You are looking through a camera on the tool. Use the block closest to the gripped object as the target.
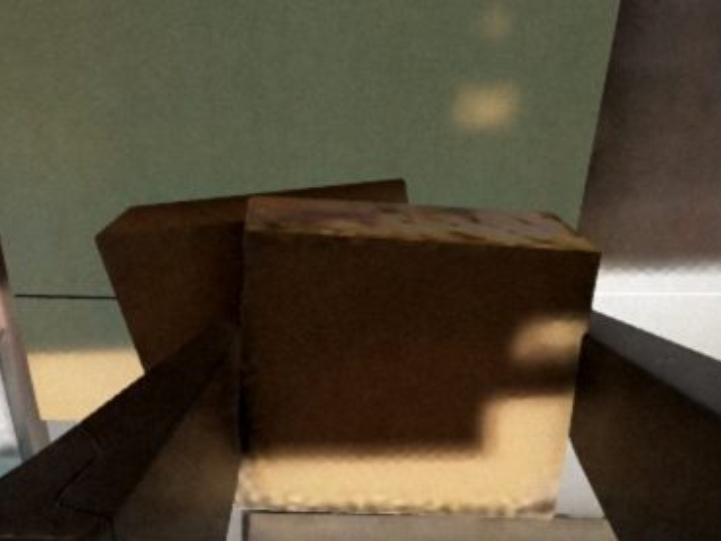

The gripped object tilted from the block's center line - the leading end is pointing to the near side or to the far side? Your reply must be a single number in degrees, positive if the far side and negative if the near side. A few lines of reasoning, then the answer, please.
Leading end at [390, 333]
10 mm back along its center line: [396, 374]
If it were straight, that would be at [396, 375]
The difference has a component of 0.9 px to the near side
At about 5.58 px/mm, that's 0.9 / 5.58 = 0.2 mm
Its rear end leans asin(0.2 / 10) = 1° that way, so its leading end points to the far side
=> 1
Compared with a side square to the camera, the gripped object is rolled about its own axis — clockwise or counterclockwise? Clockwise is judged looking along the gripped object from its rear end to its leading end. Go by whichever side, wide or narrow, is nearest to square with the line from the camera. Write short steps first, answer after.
Across its leading end, its midline runs from [239, 324] to [541, 341]
Square to the camera, that would run from [242, 352] to [544, 312]
So it's rolled about 13° clockwise
=> clockwise
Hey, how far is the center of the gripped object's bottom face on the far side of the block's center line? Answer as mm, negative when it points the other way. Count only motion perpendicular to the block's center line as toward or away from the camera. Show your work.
Leading end at [390, 333], block at [274, 340]
Gap along the axis ≈ 3.1 mm
Pushed straight on, it lands at [388, 321]
Its miss has a component of 16.0 px to the near side
Scale that way ≈ 5.15 px/mm
Offset = 16.0 / 5.15 = 3.1 mm
=> -3.1
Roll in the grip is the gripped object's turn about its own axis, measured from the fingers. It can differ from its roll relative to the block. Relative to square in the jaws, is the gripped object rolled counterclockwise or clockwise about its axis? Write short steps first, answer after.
Across its leading end, its midline runs from [239, 324] to [541, 341]
Square in the fingers, that would run from [239, 339] to [543, 326]
So it's rolled about 7° clockwise
=> clockwise
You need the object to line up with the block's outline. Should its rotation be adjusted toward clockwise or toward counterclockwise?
It should be adjusted toward counterclockwise.
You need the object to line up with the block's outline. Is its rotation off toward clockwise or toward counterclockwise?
It's off toward clockwise.
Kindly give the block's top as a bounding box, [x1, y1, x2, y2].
[90, 186, 435, 465]
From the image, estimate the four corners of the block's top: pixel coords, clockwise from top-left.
[90, 238], [399, 186], [435, 430], [175, 465]
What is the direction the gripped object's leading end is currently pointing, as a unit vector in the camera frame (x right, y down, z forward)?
[0.02, -0.44, 0.90]
